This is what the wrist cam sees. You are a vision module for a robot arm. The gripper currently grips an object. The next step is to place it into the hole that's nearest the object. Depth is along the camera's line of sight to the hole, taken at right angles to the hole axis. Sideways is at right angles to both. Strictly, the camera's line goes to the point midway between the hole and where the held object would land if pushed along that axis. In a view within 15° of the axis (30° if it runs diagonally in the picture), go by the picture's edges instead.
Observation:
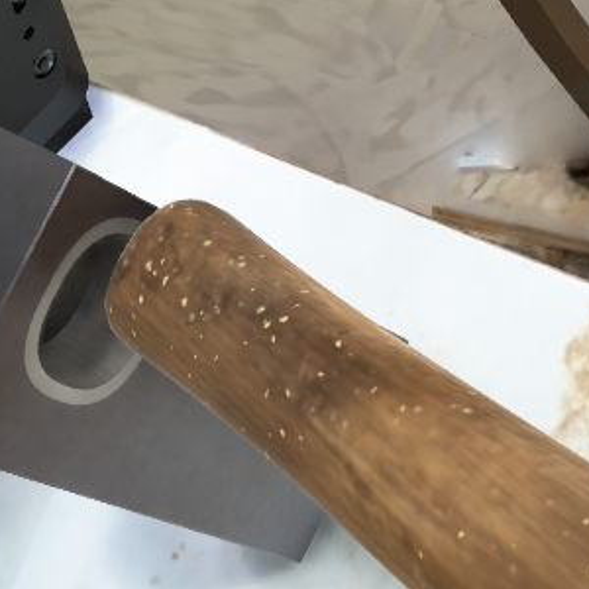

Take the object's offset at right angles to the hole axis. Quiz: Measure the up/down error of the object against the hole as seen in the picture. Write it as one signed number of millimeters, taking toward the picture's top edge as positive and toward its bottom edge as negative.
+13.2 mm

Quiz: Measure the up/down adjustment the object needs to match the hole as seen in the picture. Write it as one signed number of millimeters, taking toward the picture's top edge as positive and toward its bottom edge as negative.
-13.2 mm

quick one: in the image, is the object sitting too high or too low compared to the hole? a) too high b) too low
a

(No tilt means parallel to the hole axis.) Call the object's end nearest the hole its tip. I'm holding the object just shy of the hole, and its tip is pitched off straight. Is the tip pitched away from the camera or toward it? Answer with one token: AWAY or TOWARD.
AWAY

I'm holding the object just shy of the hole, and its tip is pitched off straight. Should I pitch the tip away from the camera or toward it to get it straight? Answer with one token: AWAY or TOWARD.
TOWARD

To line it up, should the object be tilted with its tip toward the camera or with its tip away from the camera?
Tilt it 5° with its tip toward the camera.

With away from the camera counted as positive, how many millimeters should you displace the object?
-0.8 mm

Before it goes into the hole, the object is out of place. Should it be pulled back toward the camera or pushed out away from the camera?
Pulled back

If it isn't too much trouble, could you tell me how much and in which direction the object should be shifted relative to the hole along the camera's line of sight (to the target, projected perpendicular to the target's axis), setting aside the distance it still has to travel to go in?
0.8 mm toward the camera

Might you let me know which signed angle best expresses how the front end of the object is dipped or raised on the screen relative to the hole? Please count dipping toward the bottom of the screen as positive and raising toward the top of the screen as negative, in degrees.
-6°

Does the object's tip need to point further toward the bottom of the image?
Yes

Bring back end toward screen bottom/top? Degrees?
Toward screen top, 6°
